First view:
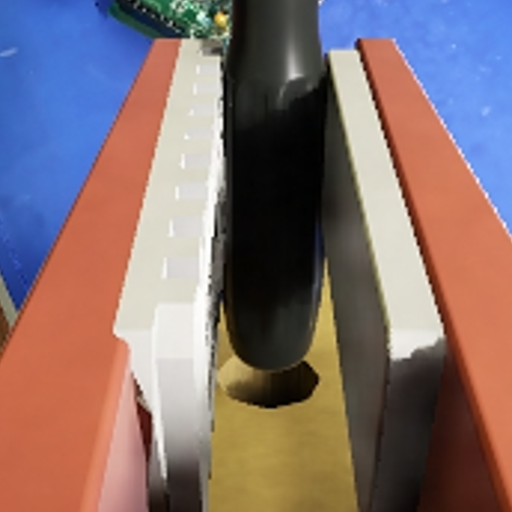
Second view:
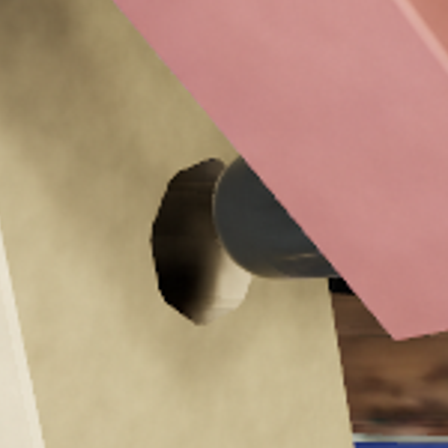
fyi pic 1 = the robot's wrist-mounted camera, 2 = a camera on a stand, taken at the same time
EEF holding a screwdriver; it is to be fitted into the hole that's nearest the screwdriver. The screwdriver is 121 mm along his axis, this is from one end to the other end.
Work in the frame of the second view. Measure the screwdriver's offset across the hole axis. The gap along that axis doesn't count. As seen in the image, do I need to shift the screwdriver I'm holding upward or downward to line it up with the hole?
downward

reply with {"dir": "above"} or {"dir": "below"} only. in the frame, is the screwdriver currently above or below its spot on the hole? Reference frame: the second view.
{"dir": "above"}

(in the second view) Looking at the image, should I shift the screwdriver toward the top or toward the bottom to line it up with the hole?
Shift it toward the bottom of the image.

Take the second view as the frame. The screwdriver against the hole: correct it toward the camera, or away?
away

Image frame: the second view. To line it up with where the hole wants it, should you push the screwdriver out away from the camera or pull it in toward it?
Push out

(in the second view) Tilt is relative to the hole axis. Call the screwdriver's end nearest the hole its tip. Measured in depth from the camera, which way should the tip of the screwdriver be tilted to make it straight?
Toward the camera

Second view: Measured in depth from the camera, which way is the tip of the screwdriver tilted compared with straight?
Away from the camera

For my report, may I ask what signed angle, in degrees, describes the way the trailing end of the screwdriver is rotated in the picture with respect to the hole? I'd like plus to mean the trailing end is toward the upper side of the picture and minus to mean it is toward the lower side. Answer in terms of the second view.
+11°

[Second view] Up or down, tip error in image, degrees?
Down 11°
